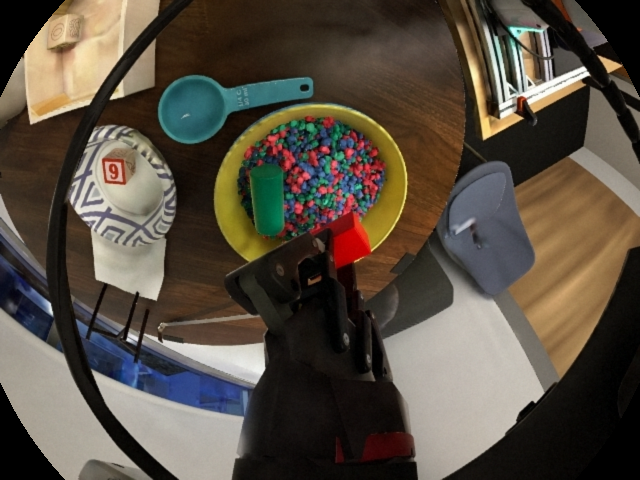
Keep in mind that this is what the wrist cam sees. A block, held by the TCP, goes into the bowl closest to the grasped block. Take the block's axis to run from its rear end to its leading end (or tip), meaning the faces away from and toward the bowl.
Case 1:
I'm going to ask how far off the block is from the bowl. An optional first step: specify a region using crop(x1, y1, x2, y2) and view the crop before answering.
crop(160, 0, 520, 360)
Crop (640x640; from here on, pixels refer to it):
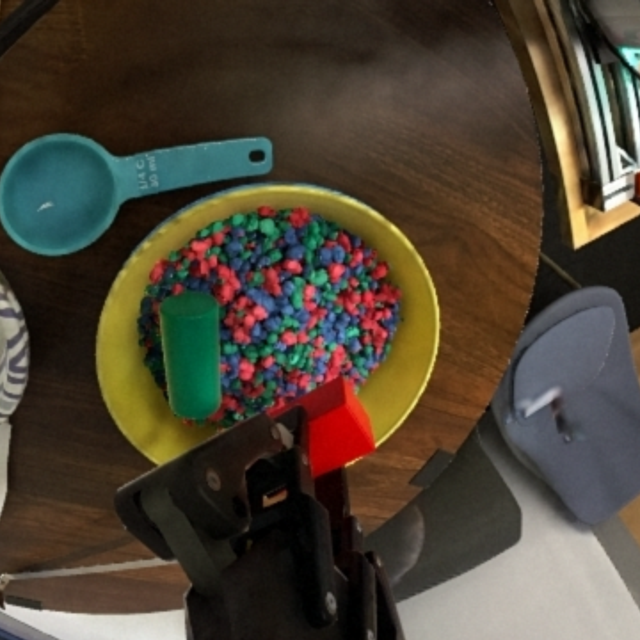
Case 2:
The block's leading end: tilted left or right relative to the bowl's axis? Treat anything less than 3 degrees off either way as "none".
Right
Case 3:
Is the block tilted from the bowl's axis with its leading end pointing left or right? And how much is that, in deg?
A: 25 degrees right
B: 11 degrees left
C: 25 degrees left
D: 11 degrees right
D
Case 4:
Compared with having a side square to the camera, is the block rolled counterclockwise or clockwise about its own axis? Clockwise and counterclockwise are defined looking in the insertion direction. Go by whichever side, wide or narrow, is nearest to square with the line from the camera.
Counterclockwise
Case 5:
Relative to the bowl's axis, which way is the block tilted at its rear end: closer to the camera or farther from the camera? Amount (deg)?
11 degrees closer
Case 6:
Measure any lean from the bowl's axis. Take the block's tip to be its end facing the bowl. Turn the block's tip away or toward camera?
toward
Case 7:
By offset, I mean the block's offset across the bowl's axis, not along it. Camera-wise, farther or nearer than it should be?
Farther
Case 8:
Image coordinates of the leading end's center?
[305, 422]
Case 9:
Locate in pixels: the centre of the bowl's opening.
[277, 366]
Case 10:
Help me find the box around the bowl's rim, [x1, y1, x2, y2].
[102, 193, 433, 483]
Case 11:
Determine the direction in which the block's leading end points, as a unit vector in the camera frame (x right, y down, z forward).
[0.05, -0.56, 0.83]
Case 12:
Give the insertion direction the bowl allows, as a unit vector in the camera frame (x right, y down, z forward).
[-0.18, -0.65, 0.74]
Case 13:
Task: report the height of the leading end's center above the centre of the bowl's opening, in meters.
0.014
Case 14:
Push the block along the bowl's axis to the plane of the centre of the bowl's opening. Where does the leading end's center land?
[299, 406]
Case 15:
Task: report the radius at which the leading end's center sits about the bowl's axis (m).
0.029
